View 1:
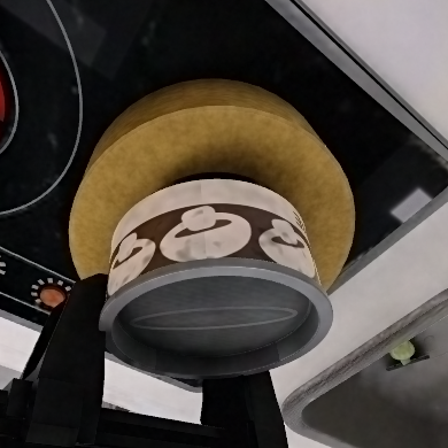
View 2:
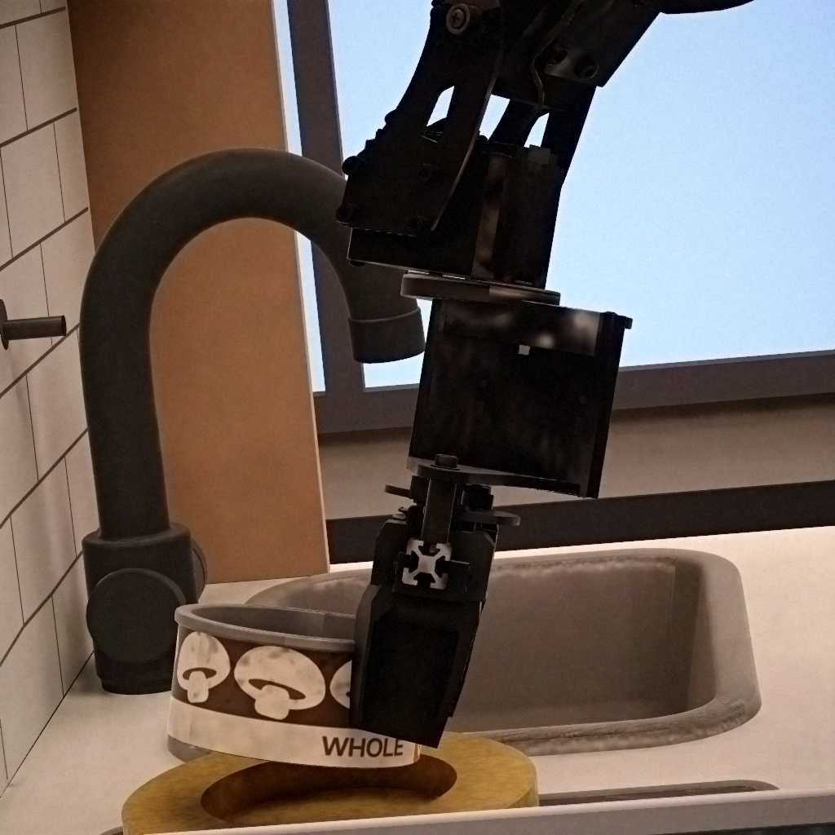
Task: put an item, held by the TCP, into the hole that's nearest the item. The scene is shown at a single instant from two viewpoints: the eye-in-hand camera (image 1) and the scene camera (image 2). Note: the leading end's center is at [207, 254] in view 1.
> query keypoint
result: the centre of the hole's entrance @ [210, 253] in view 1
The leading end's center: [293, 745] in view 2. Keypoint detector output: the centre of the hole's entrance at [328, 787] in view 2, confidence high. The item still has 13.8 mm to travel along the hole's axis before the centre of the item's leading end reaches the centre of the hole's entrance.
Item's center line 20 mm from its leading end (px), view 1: [211, 304]
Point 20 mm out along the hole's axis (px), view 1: [214, 288]
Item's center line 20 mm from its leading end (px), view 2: [302, 665]
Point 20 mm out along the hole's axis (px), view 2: [321, 711]
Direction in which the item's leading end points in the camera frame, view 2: [-0.11, 0.99, 0.04]
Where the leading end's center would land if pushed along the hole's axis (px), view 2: [298, 798]
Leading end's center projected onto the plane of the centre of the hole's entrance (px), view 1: [204, 231]

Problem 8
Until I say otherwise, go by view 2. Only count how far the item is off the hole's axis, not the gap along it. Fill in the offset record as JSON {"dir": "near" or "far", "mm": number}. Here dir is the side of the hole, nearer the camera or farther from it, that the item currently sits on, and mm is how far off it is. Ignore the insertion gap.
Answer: {"dir": "near", "mm": 7}

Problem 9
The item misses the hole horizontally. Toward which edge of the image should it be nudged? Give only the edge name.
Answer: right

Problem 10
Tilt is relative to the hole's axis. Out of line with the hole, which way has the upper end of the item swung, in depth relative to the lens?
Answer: Away from the lens

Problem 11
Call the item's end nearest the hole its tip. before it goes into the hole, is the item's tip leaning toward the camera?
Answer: yes

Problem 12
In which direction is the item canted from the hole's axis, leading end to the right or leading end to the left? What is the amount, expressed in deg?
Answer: Left, 12.2°

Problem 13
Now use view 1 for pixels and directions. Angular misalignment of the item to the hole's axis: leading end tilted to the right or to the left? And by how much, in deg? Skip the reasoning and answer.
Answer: Right, 1.2°
